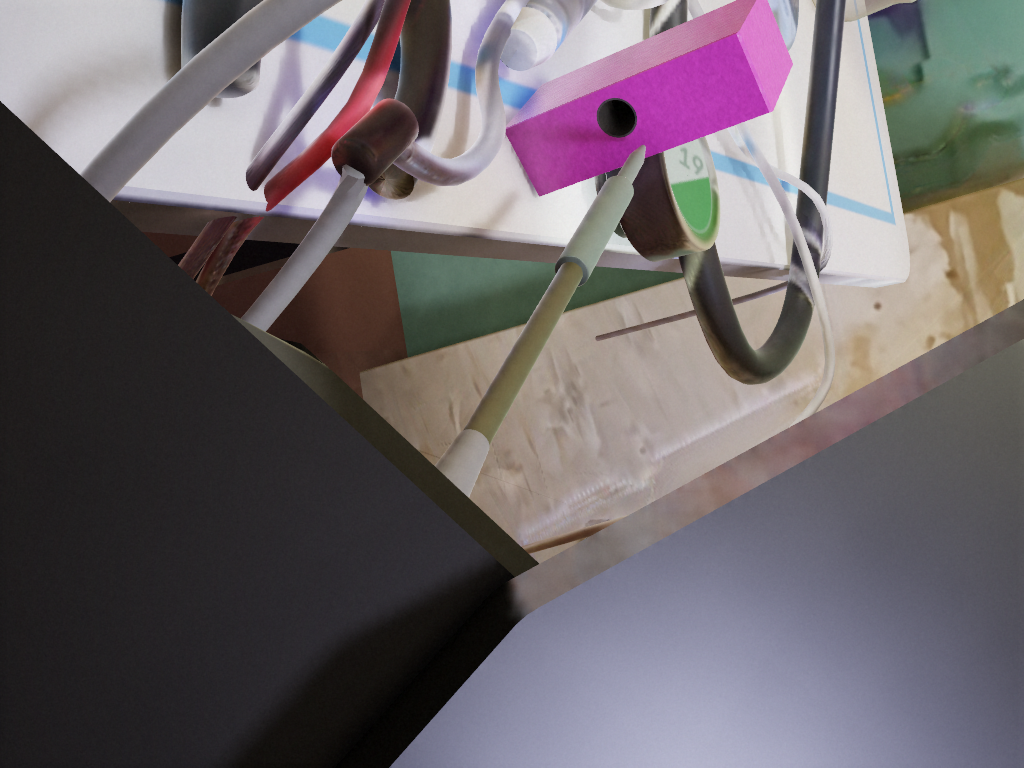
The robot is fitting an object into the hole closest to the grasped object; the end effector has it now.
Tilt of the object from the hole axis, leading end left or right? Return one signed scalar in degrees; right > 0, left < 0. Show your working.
Leading end at [643, 147]
50 mm back along its center line: [594, 232]
If it were straight, that would be at [585, 241]
The difference has a component of 8.3 px right
At about 4.42 px/mm, that's 8.3 / 4.42 = 1.9 mm
Its rear end leans asin(1.9 / 50) = 2° that way, so its leading end points left
Answer: -2
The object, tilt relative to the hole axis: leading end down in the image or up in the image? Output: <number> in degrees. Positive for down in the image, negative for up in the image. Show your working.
Leading end at [643, 147]
50 mm back along its center line: [594, 232]
If it were straight, that would be at [585, 241]
The difference has a component of 10.8 px up in the image
At about 3.95 px/mm, that's 10.8 / 3.95 = 2.7 mm
Its rear end leans asin(2.7 / 50) = 3° that way, so its leading end points down in the image
Answer: +3
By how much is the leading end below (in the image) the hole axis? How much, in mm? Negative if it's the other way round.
+3.9
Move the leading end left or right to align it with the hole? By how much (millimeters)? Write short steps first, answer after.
Leading end at [643, 147], hole at [616, 117]
Gap along the axis ≈ 6.3 mm
Pushed straight in, it lands at [649, 137]
Its miss has a component of 34.1 px right
Scale that way ≈ 3.78 px/mm
Offset = 34.1 / 3.78 = 9.0 mm
Answer: Left, 9.0 mm
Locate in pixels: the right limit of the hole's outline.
[635, 120]
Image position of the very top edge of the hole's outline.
[617, 100]
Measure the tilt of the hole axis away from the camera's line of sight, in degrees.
28 deg
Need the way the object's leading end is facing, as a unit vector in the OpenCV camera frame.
[0.31, -0.54, 0.78]
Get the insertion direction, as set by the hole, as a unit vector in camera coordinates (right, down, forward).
[0.34, -0.58, 0.74]
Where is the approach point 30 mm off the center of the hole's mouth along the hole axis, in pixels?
[582, 167]
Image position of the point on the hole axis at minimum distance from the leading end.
[610, 127]
